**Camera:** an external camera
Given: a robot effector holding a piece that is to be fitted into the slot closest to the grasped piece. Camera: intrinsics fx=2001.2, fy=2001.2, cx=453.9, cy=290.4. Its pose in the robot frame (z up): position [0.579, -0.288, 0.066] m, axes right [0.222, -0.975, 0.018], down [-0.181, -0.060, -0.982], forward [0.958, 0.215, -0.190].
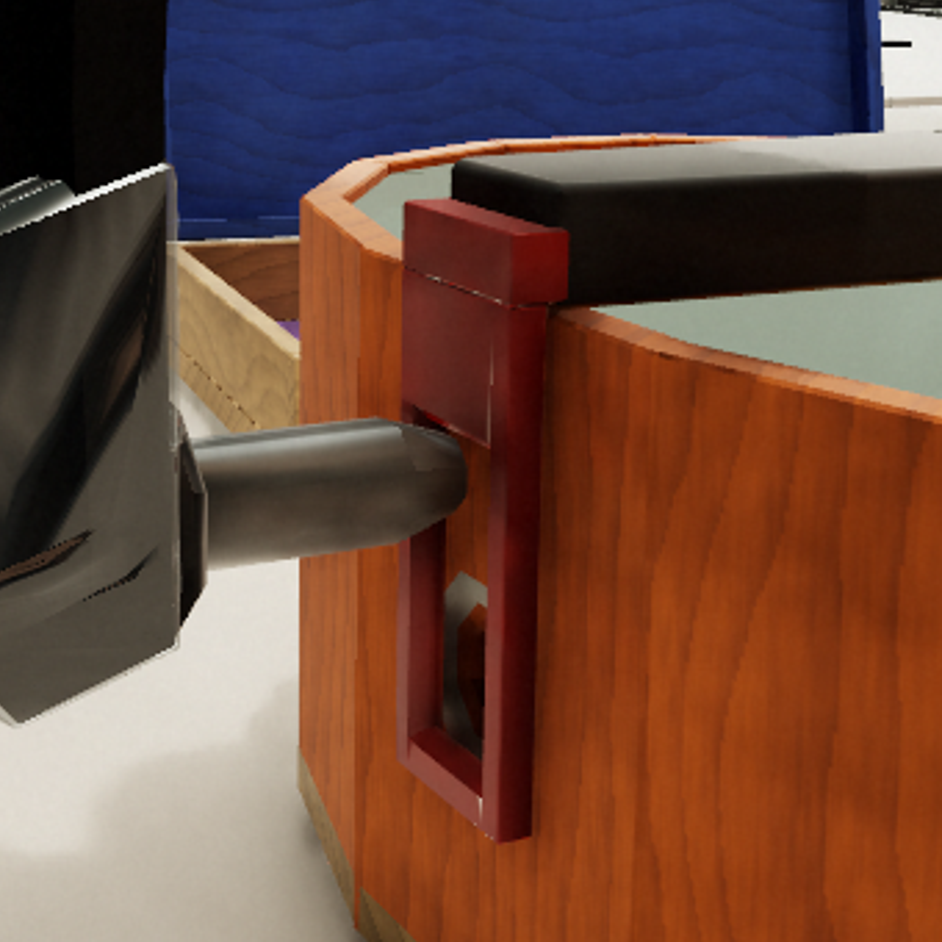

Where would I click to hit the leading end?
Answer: [451, 471]

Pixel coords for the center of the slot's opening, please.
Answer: [447, 596]

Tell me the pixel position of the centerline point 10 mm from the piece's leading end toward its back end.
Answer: [320, 488]

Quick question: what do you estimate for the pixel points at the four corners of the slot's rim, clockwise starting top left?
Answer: [415, 414], [485, 448], [479, 783], [412, 731]

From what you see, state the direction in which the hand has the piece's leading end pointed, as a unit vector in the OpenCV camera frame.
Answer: [0.87, -0.07, 0.49]

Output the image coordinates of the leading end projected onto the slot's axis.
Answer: [424, 600]

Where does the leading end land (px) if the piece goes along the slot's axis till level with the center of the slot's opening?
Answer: [474, 468]

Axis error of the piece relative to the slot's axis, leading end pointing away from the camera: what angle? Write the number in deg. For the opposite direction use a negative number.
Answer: 1

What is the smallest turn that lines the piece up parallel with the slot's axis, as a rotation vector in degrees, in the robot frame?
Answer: [-1, -1, 0]

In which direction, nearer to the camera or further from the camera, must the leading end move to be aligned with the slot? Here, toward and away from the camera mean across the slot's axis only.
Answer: further

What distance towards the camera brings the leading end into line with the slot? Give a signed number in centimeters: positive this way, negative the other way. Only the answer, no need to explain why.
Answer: -0.7

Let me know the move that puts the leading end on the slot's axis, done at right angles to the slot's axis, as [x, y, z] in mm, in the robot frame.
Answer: [2.8, 2.4, -10.5]

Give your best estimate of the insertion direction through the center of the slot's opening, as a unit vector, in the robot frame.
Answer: [0.67, -0.75, 0.00]

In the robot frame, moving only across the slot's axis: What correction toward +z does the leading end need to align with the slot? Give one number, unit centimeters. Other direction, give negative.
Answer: -1.1

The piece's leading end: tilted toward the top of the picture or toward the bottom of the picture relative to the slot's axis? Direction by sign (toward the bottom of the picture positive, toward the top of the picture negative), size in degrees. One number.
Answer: 1
